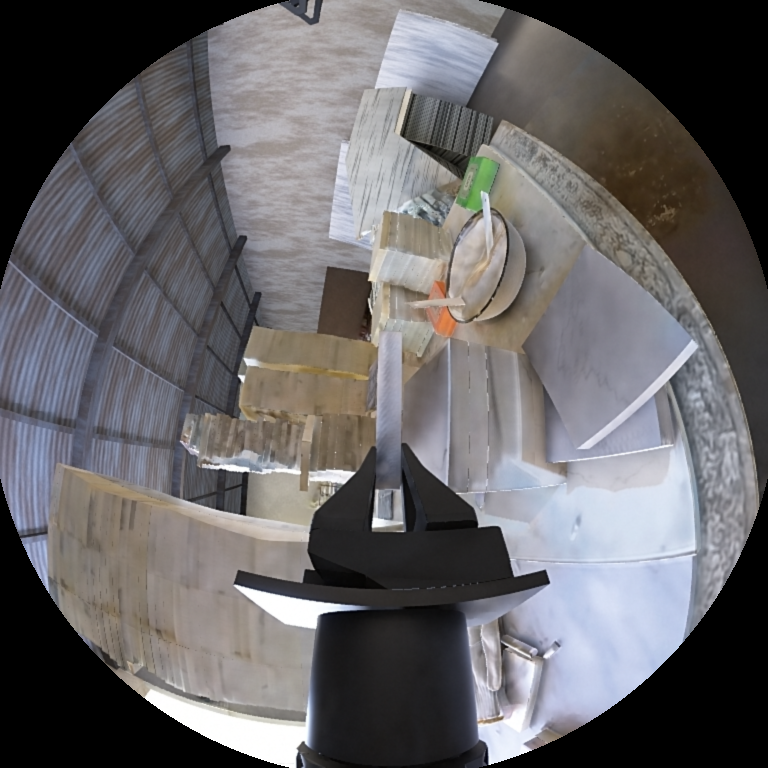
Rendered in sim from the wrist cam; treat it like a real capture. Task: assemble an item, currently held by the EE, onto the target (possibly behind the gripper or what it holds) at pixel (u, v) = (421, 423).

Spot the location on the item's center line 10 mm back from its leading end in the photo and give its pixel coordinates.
[383, 415]
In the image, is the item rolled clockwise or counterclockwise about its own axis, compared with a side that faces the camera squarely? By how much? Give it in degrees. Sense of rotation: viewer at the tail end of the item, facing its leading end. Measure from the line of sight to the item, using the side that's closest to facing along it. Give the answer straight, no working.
7° counterclockwise
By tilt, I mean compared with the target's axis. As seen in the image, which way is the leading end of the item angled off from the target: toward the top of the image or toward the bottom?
top
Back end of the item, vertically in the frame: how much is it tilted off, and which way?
4°, down
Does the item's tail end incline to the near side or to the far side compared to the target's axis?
far side
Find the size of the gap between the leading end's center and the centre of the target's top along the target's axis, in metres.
0.0214
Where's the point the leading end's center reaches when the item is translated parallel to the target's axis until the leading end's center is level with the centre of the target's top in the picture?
[421, 418]
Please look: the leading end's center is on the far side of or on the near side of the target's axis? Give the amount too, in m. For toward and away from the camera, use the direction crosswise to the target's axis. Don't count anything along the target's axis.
Hard to tell from this view: somewhere between 0.0050 m to the near side and 0.0050 m to the far side. A closer look or another angle would help.
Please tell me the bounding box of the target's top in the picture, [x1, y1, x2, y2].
[399, 336, 449, 495]
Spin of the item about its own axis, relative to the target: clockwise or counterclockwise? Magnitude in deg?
3° clockwise
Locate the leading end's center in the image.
[396, 415]
